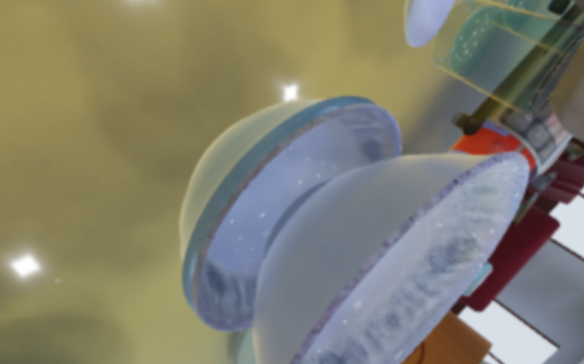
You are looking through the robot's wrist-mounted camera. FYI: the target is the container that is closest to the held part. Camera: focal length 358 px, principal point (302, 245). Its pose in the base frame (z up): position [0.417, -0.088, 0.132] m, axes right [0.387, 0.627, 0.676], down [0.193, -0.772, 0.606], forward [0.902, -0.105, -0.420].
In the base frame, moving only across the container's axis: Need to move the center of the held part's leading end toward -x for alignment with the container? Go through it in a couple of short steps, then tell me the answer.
Move toward the bottom of the picture ≈ 0.2 mm, along [-0.07, -1.00, 0.00]
Move away from the viewer ≈ 11.2 mm, along [1.00, -0.07, 0.00]
x: 0.2 × -0.07 + 11.2 × 1.0 = 11.2 mm
Answer: No

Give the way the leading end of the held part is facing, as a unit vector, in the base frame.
[0.10, 0.00, -0.99]

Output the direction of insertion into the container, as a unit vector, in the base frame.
[0.00, 0.00, -1.00]

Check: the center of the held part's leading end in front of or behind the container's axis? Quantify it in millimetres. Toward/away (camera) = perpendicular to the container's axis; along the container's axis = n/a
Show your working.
Leading end at (314, 234), container at (312, 233)
Gap along the axis ≈ 5.9 mm
Pushed straight in, it lands at (304, 225)
Its miss has a component of 11.7 px toward the viewer
Scale that way ≈ 1.04 px/mm
Offset = 11.7 / 1.04 = 11.2 mm
Answer: In front, 11.2 mm

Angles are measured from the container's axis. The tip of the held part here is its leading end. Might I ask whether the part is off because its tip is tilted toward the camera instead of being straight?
No

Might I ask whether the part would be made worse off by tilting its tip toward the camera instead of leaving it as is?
No
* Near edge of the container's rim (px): (252, 181)
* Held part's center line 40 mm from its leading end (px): (391, 300)
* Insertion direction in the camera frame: [-0.68, -0.61, 0.42]
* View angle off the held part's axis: 59 deg
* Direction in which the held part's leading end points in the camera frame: [-0.63, -0.58, 0.51]
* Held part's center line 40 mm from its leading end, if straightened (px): (393, 302)
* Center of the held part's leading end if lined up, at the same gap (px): (322, 241)
